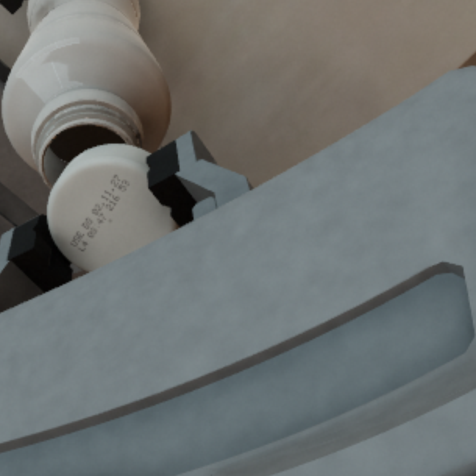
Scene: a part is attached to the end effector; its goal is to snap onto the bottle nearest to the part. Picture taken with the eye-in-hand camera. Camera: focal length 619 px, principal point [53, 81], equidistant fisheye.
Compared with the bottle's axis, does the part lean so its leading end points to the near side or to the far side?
Far side

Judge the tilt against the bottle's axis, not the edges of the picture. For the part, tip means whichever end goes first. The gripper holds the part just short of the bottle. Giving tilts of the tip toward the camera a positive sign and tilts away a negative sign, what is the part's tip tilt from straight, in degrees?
-12°

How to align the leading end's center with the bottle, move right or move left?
Left

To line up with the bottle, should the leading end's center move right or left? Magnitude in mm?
Left, 8.8 mm

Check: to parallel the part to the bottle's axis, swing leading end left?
Yes

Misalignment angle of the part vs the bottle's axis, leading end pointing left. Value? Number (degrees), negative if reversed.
-12
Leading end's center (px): [118, 204]
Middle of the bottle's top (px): [88, 165]
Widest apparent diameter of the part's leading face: 128 px
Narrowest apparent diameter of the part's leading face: 116 px
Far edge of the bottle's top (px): [91, 205]
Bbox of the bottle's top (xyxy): [38, 120, 138, 205]
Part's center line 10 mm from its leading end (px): [112, 218]
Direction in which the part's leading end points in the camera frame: [0.26, -0.20, 0.94]
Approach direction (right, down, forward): [0.04, -0.40, 0.92]
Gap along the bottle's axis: 24.8 mm
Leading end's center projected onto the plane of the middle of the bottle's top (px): [114, 162]
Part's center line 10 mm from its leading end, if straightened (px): [120, 224]
